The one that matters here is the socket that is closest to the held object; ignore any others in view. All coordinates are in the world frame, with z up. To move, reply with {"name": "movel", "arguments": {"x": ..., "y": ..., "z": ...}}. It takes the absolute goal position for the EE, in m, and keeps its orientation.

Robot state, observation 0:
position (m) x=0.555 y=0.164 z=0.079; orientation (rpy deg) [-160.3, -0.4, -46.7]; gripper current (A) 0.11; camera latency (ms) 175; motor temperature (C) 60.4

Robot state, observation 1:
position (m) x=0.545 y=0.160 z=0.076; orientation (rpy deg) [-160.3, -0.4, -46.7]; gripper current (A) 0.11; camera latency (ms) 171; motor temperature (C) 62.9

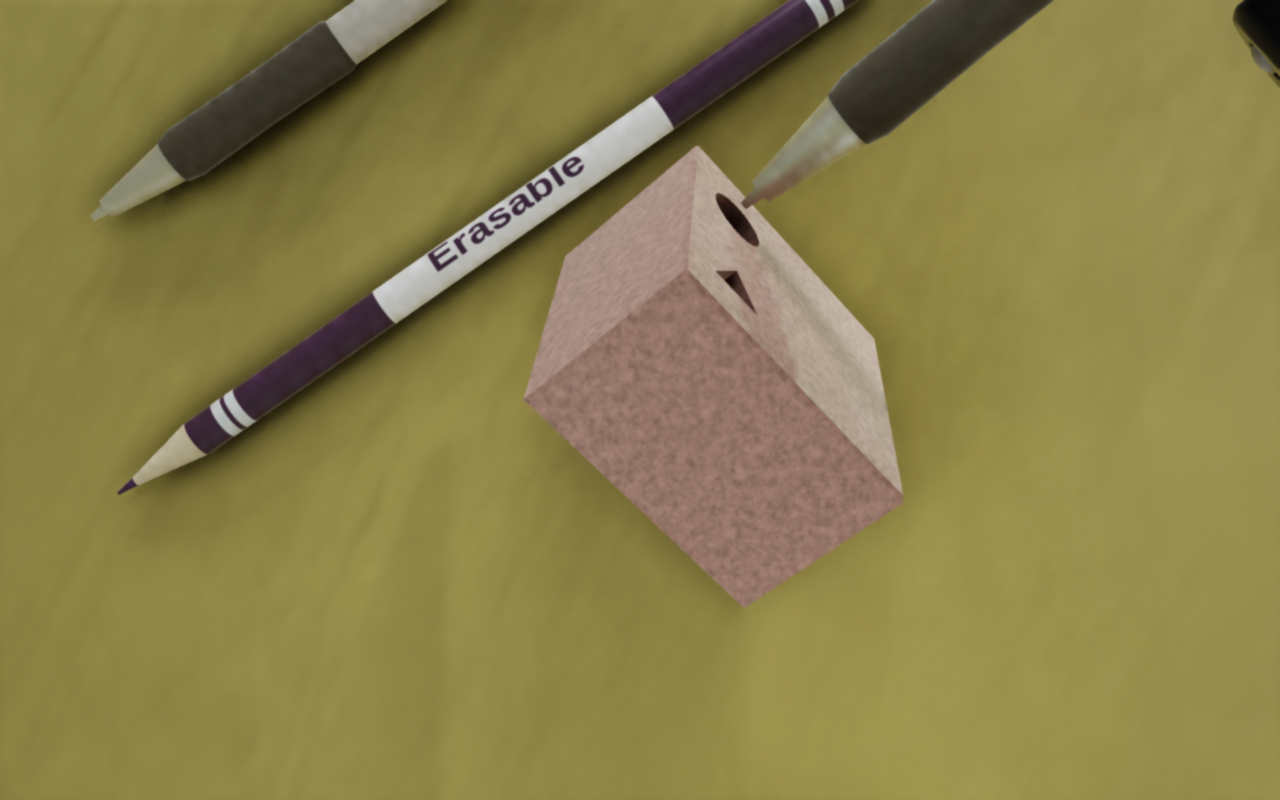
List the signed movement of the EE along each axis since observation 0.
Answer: x=-0.010 y=-0.004 z=-0.003
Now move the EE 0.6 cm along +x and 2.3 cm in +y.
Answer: {"name": "movel", "arguments": {"x": 0.551, "y": 0.183, "z": 0.076}}
